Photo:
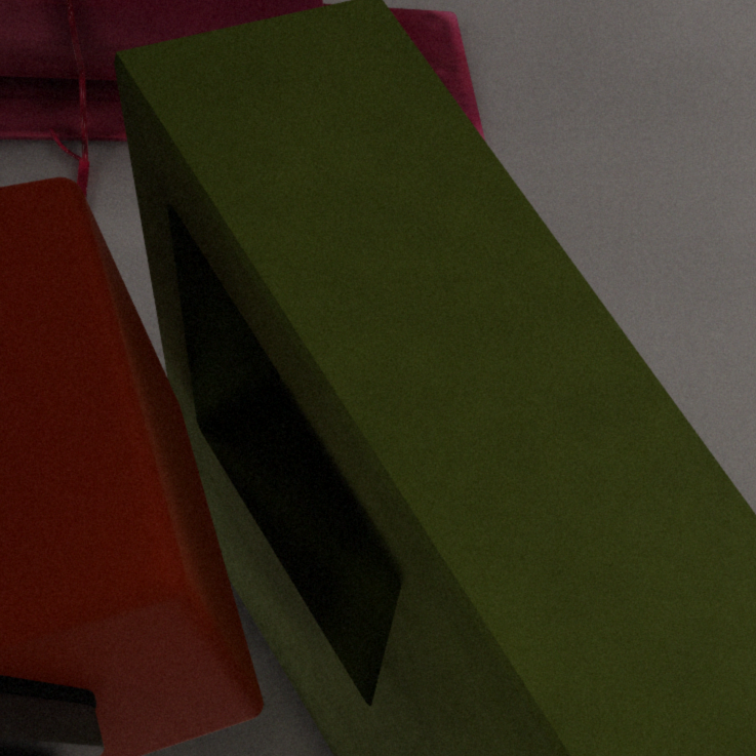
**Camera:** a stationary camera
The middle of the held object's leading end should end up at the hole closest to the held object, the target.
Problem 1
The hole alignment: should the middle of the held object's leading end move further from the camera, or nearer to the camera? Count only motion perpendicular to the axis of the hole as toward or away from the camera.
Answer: further
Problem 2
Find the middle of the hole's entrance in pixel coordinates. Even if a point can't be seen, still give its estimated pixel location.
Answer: (280, 484)
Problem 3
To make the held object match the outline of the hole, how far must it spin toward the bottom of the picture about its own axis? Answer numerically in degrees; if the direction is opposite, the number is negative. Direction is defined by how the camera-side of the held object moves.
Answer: 1.8
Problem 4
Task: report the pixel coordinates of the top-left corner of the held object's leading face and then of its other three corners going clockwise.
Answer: (74, 166), (180, 401), (269, 716), (186, 586)
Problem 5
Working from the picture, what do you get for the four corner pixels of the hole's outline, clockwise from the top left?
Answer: (165, 195), (405, 571), (370, 709), (197, 425)
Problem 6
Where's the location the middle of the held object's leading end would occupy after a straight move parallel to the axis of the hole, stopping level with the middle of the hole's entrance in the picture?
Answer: (262, 439)
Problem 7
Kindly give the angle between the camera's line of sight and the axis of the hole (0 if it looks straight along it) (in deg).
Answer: 78.0
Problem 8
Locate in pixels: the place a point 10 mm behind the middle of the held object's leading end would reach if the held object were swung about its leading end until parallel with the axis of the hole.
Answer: (96, 507)
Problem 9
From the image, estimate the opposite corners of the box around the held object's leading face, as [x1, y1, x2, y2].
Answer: [74, 166, 269, 716]
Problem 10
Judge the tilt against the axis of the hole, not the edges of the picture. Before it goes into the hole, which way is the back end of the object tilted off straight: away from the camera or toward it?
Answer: The back end is tilted 12.6° away from the camera.
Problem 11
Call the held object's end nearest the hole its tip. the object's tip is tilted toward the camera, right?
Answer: yes
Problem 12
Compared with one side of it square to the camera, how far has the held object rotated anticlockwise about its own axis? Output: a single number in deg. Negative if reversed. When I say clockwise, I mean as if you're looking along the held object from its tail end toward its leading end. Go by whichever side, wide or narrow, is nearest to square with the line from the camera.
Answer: 28.5
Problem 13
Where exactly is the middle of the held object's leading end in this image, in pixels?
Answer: (182, 472)
